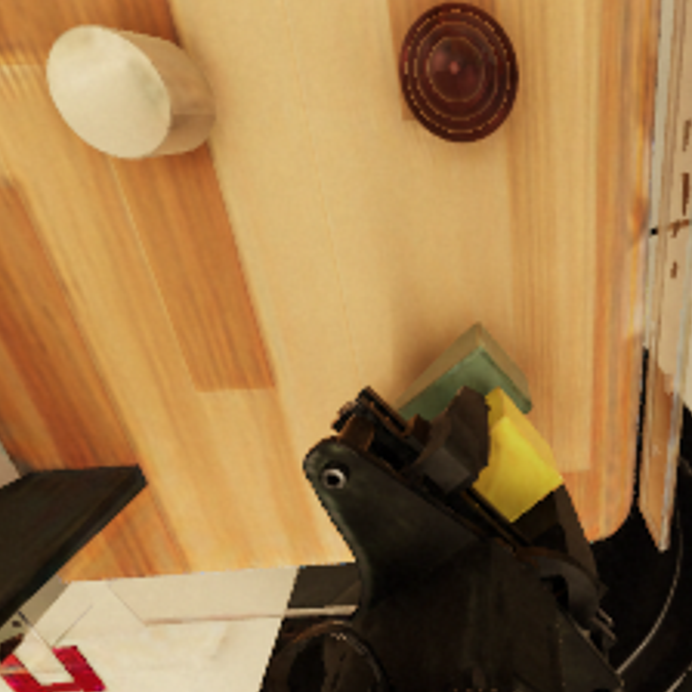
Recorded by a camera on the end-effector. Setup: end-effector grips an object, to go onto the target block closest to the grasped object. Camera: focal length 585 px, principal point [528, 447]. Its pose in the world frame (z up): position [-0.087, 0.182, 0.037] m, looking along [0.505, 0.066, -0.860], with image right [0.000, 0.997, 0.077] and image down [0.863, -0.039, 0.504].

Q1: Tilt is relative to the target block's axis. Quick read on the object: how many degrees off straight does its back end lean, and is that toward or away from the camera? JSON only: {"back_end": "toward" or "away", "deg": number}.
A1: {"back_end": "toward", "deg": 7}

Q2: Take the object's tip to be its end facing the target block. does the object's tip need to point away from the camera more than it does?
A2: no

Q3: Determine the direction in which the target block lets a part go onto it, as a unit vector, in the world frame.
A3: [0.00, 0.00, -1.00]

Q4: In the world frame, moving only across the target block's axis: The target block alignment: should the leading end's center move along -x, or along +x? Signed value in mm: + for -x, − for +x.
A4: 3.0

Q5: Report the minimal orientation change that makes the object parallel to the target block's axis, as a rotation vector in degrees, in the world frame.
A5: [4, 7, 0]

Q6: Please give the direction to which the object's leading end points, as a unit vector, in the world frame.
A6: [0.12, -0.08, -0.99]

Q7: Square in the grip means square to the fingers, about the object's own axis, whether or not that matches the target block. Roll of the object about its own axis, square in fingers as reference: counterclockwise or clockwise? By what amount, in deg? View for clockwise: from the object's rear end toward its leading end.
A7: Clockwise, 2°

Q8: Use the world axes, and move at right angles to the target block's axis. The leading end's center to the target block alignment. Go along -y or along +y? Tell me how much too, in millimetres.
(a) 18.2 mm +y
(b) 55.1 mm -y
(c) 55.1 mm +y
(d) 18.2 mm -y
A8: d

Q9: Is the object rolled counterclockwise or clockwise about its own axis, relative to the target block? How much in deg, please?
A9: Clockwise, 1°
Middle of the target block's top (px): [439, 431]
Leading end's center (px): [492, 441]
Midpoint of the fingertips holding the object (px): [496, 454]
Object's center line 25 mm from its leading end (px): [499, 472]
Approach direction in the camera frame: [-0.08, -0.50, 0.86]
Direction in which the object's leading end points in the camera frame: [-0.15, -0.39, 0.91]
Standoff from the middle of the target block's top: 3.6 mm
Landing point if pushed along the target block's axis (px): [491, 436]
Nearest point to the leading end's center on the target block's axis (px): [438, 436]
